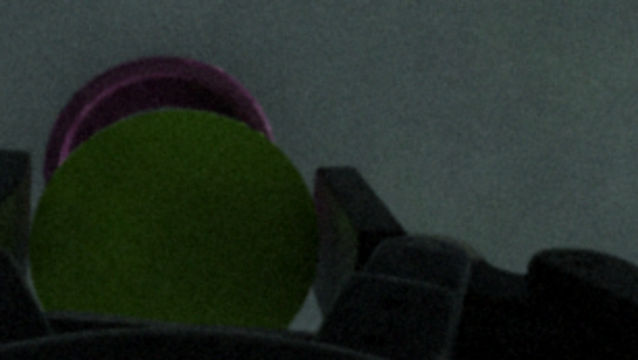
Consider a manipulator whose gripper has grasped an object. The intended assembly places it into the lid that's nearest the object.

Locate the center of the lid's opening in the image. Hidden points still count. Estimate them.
(160, 168)

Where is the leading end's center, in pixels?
(164, 191)

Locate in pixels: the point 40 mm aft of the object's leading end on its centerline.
(164, 243)

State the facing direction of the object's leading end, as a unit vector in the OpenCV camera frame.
[0.04, -0.10, 0.99]

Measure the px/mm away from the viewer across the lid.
4.5

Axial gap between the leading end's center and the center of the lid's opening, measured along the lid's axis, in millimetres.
7.7 mm

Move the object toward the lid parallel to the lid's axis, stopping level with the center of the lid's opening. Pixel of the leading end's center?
(163, 181)

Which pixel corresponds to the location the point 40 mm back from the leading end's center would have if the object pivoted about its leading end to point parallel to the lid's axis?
(168, 258)

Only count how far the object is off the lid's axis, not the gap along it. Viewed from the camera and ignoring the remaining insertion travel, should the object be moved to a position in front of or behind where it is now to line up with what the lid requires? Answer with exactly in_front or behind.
in_front

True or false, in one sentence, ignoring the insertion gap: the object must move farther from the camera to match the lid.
False, it must not move farther from the camera.

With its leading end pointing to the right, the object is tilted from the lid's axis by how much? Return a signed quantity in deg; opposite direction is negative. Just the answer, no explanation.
1

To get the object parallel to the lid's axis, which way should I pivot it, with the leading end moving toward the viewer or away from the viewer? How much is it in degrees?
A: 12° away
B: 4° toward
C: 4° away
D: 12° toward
B
